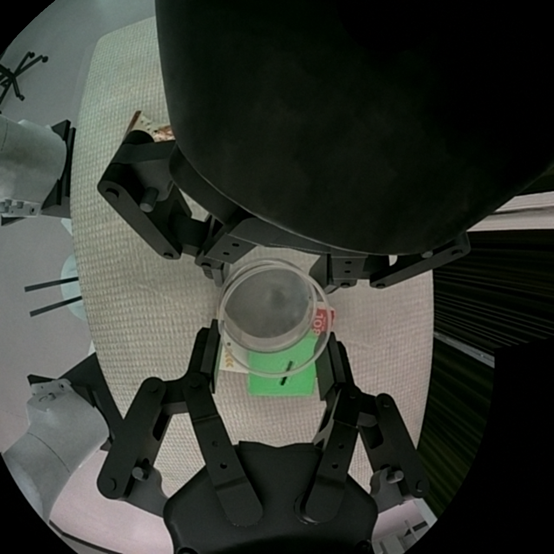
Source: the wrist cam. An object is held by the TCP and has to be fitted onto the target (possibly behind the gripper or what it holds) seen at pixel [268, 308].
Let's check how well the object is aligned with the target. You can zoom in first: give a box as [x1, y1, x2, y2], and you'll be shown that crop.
[200, 190, 390, 380]
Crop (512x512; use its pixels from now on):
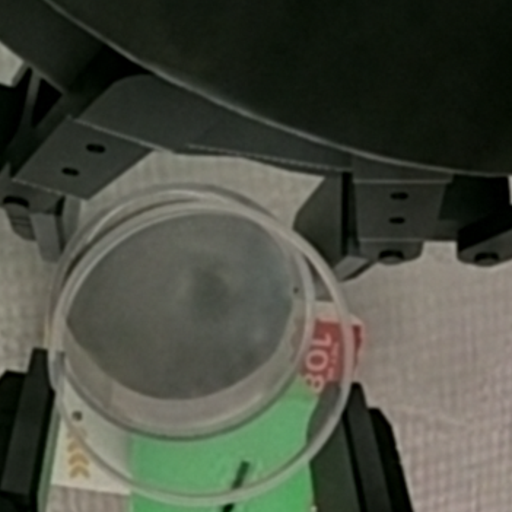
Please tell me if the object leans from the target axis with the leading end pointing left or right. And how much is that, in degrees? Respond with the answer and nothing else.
Left, 5 deg
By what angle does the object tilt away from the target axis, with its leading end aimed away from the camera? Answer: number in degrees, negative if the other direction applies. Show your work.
Leading end at [202, 354]
10 mm back along its center line: [209, 360]
If it were straight, that would be at [207, 369]
The difference has a component of 7.4 px towards the camera
At about 4.92 px/mm, that's 7.4 / 4.92 = 1.5 mm
Its back end leans asin(1.5 / 10) = 9° that way, so its leading end points away from the camera
So: 9
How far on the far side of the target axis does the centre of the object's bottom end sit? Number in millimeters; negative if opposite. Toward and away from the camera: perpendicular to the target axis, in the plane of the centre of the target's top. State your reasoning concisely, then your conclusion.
Leading end at [202, 354], target at [183, 318]
Gap along the axis ≈ 7.4 mm
Pushed straight on, it lands at [199, 344]
Its miss has a component of 29.4 px away from the camera
Scale that way ≈ 4.45 px/mm
Offset = 29.4 / 4.45 = 6.6 mm
So: 6.6
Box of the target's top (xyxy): [46, 180, 316, 444]
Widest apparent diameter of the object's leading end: 300 px
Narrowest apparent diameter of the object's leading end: 294 px
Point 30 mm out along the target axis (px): [194, 359]
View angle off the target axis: 14 deg
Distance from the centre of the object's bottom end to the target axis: 6.8 mm
